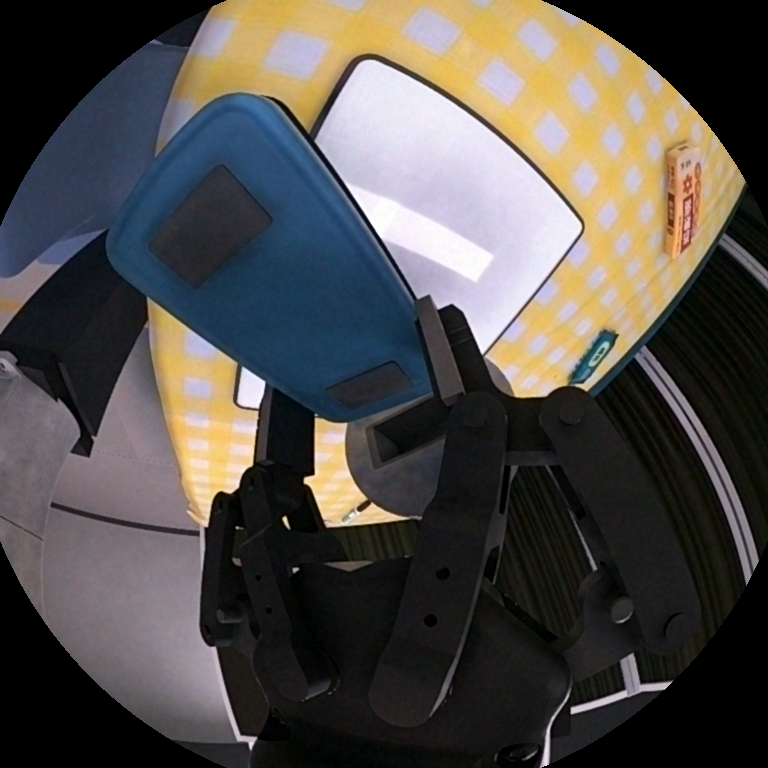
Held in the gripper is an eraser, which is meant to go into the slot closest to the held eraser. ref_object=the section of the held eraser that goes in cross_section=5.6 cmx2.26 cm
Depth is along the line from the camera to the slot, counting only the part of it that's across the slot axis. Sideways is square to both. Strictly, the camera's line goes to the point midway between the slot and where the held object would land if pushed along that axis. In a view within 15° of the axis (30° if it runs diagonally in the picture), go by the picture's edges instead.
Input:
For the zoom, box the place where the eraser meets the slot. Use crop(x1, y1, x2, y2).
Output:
crop(100, 30, 540, 470)
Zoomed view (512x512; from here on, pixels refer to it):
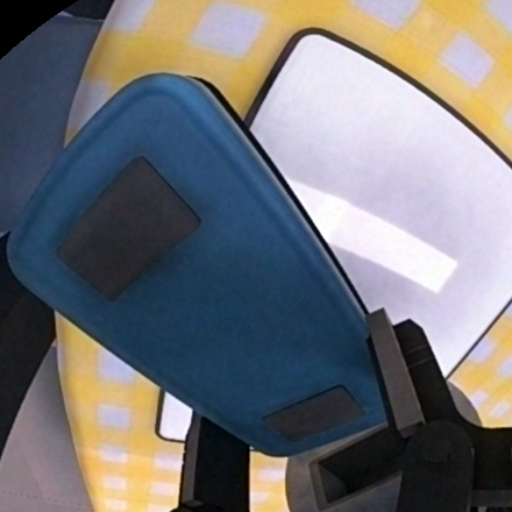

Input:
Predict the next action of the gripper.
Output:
Turn the eraser 8° counterclockwise, as seen from its tail end. Shift the eraser 3.5 mm towards the camera. Then push it straight in.

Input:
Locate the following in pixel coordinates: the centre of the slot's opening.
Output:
(375, 456)

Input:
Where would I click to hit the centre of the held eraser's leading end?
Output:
(336, 415)

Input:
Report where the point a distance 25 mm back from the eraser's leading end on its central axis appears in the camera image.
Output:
(300, 378)

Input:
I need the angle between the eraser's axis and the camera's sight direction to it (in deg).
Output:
40

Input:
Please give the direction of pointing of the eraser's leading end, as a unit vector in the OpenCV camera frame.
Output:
[0.46, 0.46, 0.76]

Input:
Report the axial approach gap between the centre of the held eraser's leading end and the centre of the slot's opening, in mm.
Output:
34.8
